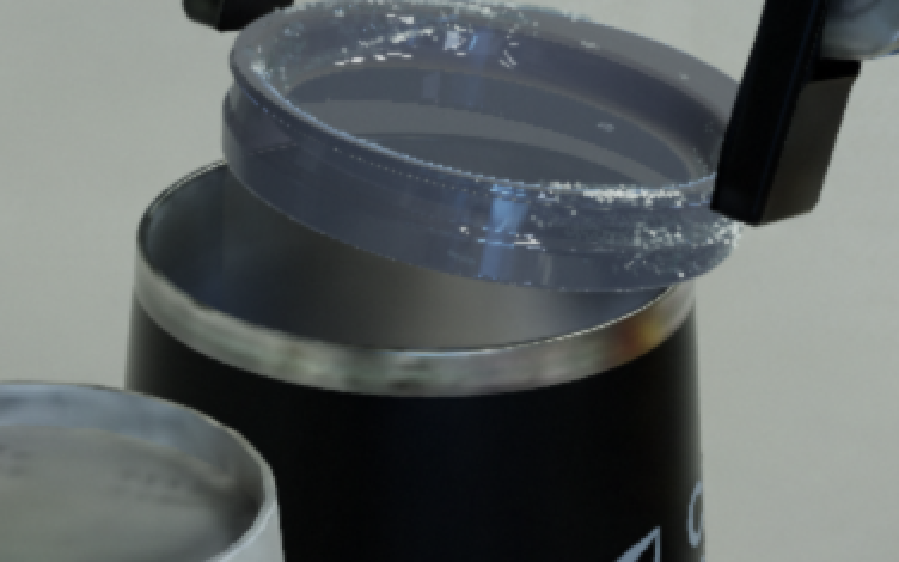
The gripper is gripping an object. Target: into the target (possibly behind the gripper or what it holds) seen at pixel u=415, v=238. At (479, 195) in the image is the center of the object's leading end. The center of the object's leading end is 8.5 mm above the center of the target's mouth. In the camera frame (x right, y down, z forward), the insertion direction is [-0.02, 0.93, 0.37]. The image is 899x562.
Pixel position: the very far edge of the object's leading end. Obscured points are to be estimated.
(478, 109)

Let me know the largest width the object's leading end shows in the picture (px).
522

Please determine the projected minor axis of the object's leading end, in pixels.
172

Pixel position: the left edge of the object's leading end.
(219, 148)

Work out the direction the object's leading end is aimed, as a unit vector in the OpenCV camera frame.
[-0.18, 0.93, 0.32]

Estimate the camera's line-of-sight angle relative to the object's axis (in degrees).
71

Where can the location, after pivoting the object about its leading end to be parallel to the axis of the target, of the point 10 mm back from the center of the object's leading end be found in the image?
(482, 129)

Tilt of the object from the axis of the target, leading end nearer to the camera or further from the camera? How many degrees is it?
3° nearer

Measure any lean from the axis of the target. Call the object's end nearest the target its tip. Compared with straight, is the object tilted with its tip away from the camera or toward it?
It's tilted with its tip toward the camera.

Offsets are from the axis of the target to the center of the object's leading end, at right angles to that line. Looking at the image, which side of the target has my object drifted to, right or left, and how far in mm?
Right, 8.9 mm

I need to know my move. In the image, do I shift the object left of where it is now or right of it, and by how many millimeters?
Left of it, 8.9 mm

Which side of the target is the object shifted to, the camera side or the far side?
The camera side, 3.8 mm.

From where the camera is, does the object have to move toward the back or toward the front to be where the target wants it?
back

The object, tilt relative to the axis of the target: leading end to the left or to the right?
left
